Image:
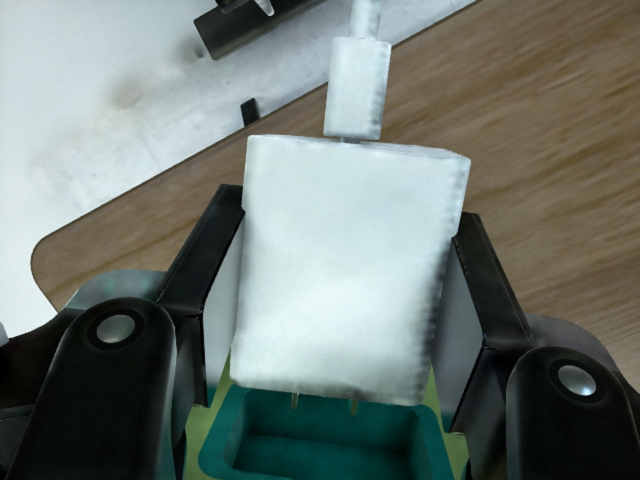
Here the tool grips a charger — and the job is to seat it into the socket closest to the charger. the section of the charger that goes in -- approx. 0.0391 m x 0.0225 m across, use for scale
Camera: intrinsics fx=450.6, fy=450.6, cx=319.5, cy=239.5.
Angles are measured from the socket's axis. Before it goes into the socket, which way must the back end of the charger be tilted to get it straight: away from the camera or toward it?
The back end must be tilted 4° toward the camera.
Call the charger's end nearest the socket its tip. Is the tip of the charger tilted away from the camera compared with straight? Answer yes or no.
no
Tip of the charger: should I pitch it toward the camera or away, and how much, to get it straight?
Away, 4°
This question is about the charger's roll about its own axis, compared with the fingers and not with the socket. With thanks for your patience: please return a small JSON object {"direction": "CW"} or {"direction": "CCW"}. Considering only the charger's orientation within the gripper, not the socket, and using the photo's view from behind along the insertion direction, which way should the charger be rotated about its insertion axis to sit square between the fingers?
{"direction": "CW"}
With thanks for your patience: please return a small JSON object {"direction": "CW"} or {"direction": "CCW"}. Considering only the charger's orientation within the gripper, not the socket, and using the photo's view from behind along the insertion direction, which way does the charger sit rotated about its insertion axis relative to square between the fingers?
{"direction": "CCW"}
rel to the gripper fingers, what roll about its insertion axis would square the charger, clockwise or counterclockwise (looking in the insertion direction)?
clockwise
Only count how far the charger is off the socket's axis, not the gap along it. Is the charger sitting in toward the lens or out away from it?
out
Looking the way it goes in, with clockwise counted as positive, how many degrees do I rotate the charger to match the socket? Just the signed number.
+2
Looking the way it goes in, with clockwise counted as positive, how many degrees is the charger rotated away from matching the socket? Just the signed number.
-2
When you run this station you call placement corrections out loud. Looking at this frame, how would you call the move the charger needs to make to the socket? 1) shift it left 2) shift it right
2
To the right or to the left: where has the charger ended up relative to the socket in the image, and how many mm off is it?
To the left, 2 mm
